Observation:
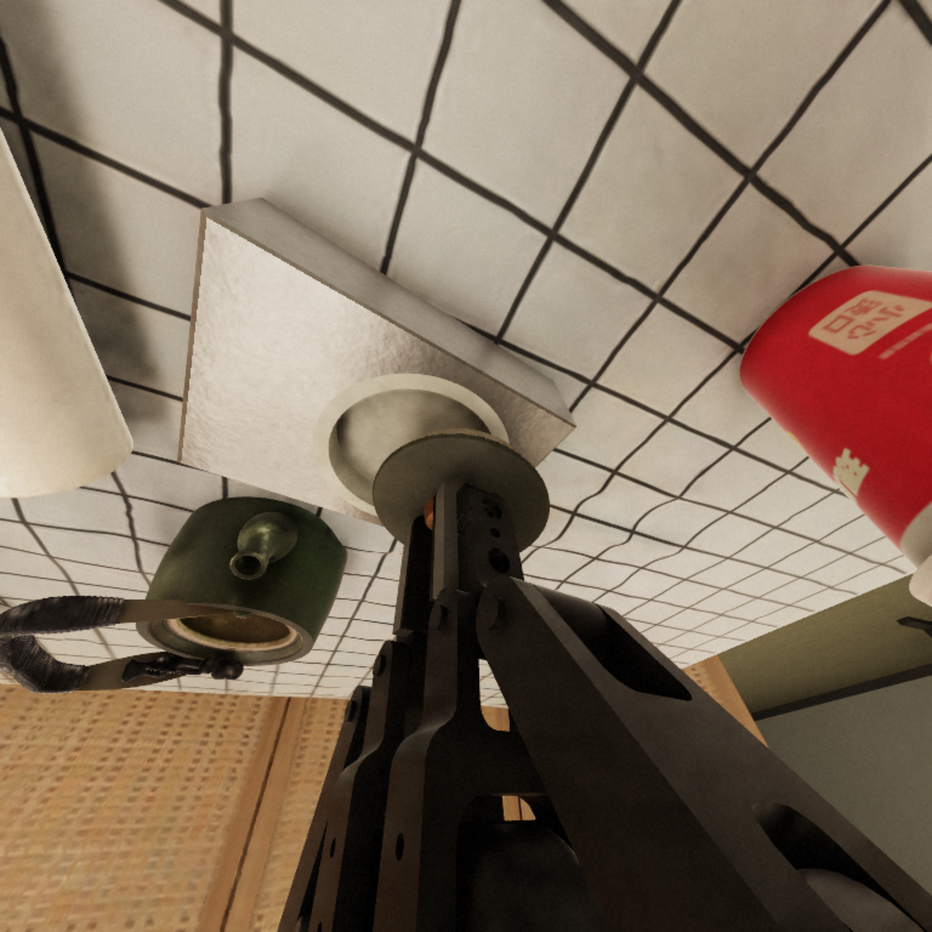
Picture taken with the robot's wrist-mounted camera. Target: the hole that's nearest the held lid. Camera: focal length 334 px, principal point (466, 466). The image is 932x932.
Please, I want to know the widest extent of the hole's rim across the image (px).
168 px
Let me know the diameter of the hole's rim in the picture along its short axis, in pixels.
125 px
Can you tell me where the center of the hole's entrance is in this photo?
(414, 462)
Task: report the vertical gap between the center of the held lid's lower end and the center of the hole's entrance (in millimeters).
9 mm
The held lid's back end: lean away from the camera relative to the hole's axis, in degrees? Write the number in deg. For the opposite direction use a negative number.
-4.0
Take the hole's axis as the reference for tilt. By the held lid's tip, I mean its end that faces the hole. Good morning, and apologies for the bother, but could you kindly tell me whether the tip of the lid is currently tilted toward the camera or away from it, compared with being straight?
Away
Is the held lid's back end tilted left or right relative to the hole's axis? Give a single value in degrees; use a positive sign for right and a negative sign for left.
-9.0
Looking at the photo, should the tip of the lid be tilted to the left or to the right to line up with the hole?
To the left.
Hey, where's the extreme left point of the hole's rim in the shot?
(330, 461)
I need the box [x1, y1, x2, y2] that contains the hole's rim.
[328, 388, 495, 515]
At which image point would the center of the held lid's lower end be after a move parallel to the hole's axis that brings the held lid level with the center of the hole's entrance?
(462, 471)
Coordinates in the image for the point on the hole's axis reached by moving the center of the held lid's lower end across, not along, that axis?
(413, 478)
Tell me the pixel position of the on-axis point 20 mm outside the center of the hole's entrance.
(410, 502)
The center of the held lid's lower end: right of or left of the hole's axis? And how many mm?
right, 18 mm
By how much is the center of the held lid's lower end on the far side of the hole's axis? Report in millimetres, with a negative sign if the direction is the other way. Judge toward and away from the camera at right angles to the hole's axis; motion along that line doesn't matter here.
4
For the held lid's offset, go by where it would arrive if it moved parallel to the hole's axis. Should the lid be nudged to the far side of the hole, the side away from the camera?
No
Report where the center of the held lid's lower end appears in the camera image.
(463, 486)
